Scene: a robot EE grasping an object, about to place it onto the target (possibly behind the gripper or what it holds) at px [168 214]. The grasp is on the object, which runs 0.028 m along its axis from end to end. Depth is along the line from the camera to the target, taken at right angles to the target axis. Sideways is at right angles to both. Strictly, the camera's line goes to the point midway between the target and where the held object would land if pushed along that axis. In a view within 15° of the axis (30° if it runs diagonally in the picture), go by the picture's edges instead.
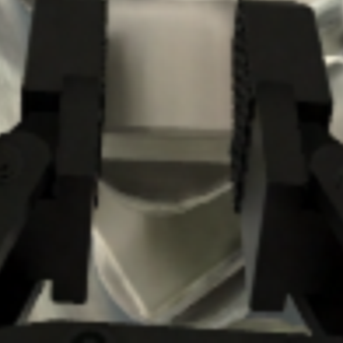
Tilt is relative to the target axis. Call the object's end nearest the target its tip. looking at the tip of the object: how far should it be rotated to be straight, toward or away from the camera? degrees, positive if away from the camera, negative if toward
-6.9°

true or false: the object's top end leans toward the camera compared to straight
true

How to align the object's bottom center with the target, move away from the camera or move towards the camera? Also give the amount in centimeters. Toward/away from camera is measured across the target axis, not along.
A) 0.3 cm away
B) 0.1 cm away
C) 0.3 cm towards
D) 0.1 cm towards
C

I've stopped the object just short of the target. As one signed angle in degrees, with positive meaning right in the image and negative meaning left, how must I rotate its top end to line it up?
-11.0°

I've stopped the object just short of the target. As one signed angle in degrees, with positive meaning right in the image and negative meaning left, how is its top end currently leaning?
11.0°

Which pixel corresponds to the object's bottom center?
(156, 144)

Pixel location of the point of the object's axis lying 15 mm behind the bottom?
(162, 102)

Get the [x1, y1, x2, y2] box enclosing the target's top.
[68, 113, 273, 323]

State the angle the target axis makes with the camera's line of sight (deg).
20.8

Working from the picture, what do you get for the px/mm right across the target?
7.1

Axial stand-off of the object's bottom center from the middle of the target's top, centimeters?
1.5 cm

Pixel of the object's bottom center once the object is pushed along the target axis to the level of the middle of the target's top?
(175, 184)
